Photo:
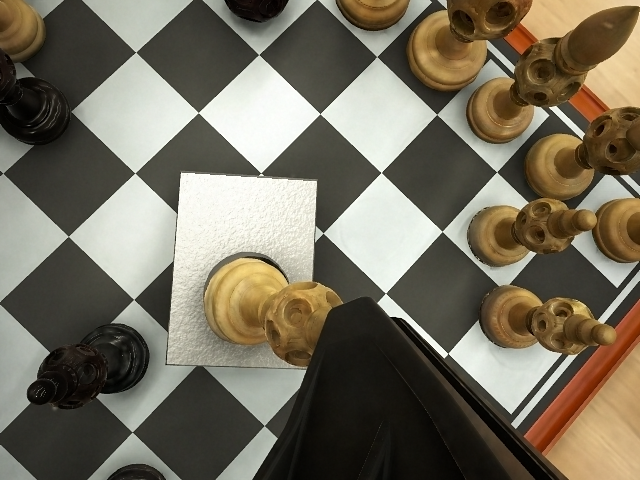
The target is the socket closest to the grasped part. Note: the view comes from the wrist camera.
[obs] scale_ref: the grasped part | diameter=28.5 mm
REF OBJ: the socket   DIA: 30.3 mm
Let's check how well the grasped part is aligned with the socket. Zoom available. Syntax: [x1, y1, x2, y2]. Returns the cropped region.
[90, 140, 370, 420]
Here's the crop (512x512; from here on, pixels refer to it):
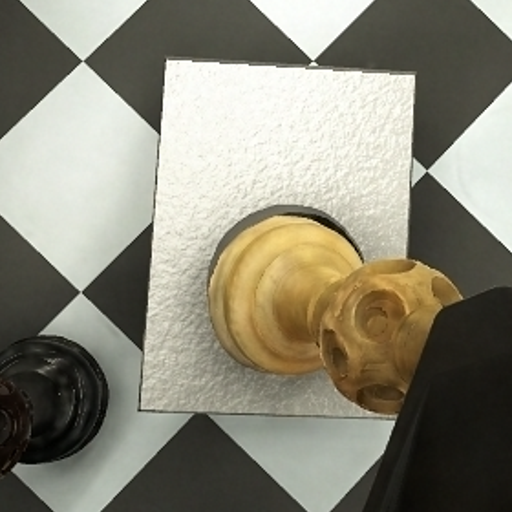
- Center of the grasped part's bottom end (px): [282, 293]
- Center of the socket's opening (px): [286, 283]
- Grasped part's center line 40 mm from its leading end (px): [389, 328]
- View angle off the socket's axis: 4.2°
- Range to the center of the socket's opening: 16.8 cm
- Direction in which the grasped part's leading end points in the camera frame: [-0.52, -0.01, 0.85]
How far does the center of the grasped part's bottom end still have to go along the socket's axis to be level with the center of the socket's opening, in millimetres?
Hard to tell from nearly end-on: roughly 2 to 20 mm. A look from the side would settle it.
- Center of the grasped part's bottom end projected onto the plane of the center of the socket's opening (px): [285, 292]
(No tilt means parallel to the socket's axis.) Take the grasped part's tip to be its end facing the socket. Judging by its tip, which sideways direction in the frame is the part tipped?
Left
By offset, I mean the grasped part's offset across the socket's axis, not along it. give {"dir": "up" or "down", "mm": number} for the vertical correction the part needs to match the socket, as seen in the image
{"dir": "up", "mm": 2}
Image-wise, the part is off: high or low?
Low
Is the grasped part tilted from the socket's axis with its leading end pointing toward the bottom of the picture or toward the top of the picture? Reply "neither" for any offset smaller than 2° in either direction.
Up
